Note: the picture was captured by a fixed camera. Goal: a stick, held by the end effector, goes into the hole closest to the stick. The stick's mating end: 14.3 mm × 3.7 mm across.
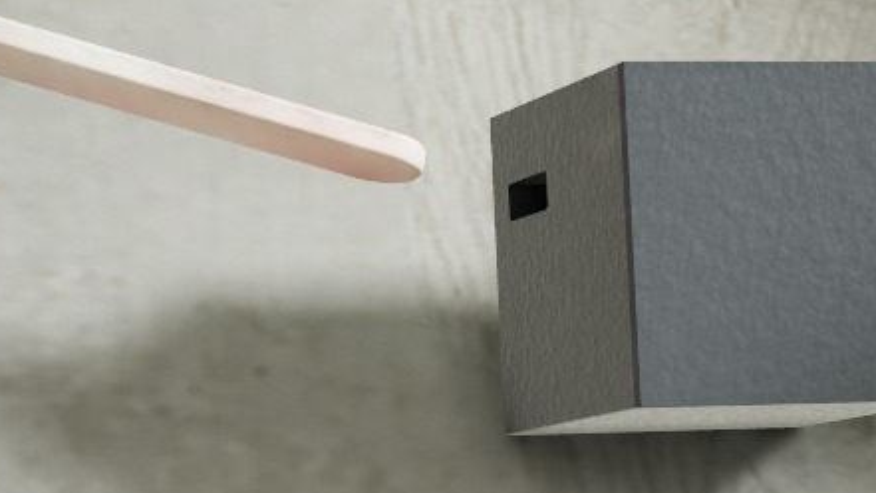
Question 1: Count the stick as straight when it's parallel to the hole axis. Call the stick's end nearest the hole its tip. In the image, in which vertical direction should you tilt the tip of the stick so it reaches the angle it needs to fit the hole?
Up

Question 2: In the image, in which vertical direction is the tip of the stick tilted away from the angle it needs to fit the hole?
Down

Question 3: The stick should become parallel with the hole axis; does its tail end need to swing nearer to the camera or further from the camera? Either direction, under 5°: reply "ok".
ok

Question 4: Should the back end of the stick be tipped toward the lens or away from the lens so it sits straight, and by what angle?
Away from the lens, 3°

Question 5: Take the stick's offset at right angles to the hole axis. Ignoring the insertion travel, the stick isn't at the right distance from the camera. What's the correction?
Move it farther from the camera.

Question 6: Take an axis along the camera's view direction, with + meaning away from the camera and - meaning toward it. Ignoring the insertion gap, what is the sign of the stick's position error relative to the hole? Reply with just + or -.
-

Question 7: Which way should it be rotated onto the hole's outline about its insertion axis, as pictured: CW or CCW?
CW
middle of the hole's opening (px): (527, 196)
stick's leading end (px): (418, 168)
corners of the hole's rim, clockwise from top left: (508, 184), (546, 170), (547, 208), (510, 222)
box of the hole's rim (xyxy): [508, 170, 547, 222]
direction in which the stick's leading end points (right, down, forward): [0.89, 0.25, 0.38]
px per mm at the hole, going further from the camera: 2.4
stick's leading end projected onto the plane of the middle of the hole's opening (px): (534, 167)
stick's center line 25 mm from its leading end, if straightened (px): (243, 169)
